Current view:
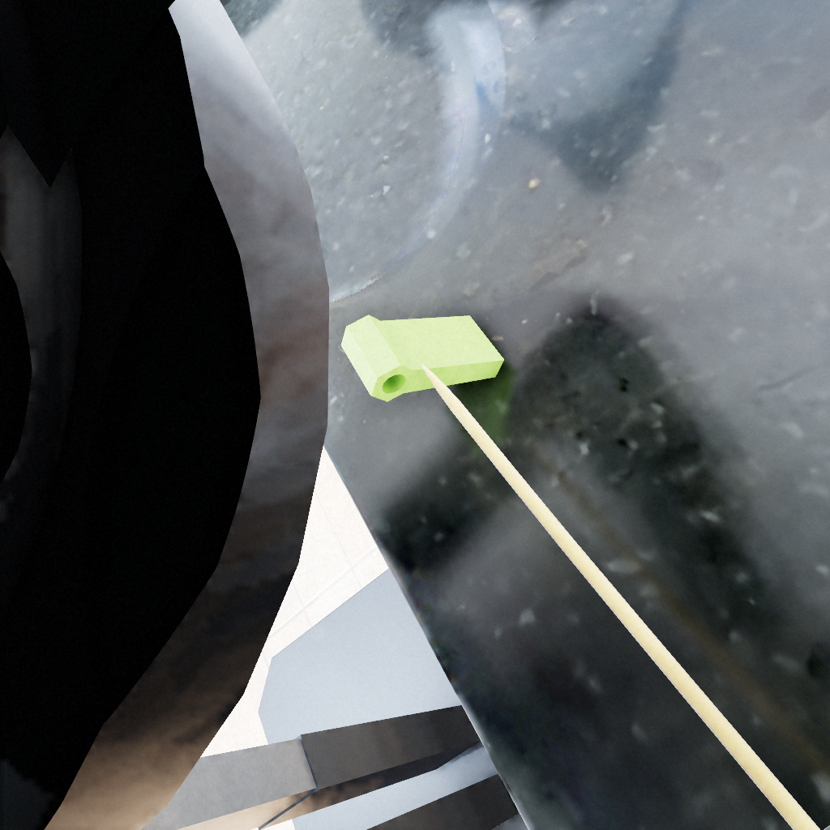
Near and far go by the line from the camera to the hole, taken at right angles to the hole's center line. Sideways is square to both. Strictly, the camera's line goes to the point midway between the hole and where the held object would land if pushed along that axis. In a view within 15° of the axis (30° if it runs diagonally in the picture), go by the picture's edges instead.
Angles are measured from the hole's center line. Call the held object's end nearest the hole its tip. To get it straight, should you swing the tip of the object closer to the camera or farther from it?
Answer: closer
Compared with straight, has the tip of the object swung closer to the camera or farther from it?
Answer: farther
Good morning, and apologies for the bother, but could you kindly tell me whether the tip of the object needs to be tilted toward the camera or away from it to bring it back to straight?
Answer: Toward
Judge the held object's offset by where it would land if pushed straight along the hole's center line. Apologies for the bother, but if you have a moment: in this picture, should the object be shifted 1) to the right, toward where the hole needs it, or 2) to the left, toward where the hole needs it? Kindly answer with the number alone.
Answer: 2
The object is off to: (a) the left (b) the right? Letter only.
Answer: b
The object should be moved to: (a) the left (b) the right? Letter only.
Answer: a
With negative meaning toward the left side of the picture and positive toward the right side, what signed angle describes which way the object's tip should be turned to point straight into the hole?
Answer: +5°
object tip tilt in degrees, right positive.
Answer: -5
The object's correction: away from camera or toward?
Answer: Away from the camera.
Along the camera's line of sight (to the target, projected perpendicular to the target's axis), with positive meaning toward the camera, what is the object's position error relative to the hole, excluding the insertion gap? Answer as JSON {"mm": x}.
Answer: {"mm": 9.0}
